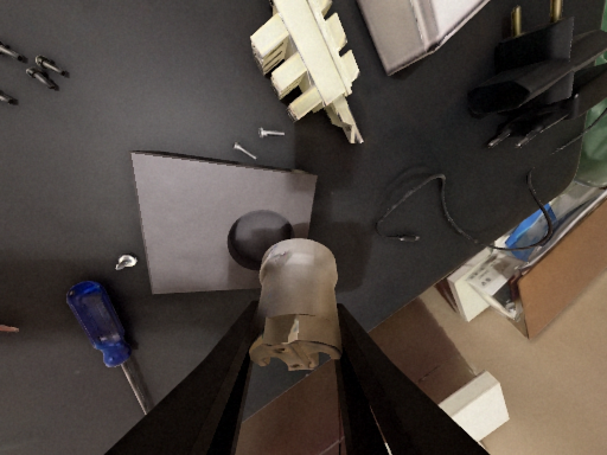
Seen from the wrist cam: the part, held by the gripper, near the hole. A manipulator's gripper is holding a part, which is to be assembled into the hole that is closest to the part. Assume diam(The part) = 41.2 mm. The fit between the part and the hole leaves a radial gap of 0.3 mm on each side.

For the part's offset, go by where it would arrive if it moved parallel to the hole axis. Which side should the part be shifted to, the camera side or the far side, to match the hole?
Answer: The camera side, 10 mm.

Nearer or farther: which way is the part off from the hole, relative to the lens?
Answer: Farther

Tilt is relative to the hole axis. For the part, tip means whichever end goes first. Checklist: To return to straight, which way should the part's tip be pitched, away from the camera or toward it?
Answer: The tip should be pitched 14° away from the camera.

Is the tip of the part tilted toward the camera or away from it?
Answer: toward

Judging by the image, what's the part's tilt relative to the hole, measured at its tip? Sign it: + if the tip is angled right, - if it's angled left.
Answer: 18°

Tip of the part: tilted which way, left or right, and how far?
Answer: 18° to the right

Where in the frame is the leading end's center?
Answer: (298, 264)

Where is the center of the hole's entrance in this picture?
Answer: (262, 242)

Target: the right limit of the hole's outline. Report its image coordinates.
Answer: (294, 232)

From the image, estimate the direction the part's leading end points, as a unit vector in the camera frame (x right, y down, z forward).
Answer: [0.00, -0.62, 0.78]

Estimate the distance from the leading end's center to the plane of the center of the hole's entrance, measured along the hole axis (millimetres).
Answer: 20

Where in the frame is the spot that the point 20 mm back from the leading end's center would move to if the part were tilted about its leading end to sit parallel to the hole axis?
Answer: (309, 288)

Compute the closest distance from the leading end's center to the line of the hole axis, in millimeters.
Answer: 19

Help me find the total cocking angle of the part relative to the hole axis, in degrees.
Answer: 22
